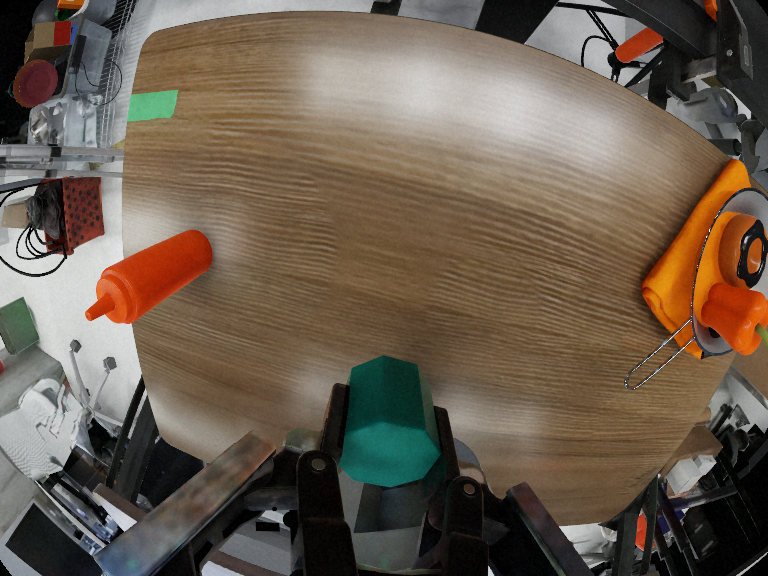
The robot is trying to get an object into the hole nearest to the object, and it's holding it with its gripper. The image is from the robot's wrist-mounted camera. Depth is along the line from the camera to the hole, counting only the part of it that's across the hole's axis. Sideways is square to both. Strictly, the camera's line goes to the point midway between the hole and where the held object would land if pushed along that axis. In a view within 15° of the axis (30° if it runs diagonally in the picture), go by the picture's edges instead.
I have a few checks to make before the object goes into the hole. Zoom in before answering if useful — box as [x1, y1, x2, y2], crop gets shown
[300, 276, 600, 576]
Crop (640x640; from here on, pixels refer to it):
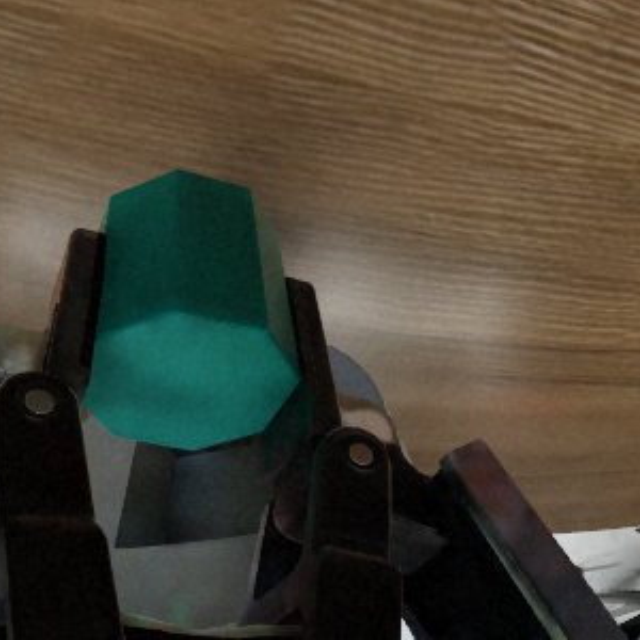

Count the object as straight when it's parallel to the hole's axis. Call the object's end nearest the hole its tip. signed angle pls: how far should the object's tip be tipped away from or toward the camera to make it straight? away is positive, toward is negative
-3°

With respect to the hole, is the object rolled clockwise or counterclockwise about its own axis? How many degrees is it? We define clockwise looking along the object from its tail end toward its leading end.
5° counterclockwise

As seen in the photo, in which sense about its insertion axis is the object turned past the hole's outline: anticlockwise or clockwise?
anticlockwise

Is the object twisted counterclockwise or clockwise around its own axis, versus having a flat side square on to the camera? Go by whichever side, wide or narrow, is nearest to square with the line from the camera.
Clockwise

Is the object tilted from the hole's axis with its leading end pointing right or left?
Right

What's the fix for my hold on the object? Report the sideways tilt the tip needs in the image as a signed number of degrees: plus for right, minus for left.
-3°
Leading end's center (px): x=225, y=364
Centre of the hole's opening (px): x=203, y=466
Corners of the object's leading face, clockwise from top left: x=185, y=310, x=258, y=285, x=275, y=429, x=184, y=454
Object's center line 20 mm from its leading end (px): x=181, y=305
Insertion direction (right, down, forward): [0.42, 0.87, 0.26]
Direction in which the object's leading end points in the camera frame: [0.45, 0.83, 0.33]
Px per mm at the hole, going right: 4.1
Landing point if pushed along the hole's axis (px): x=276, y=443
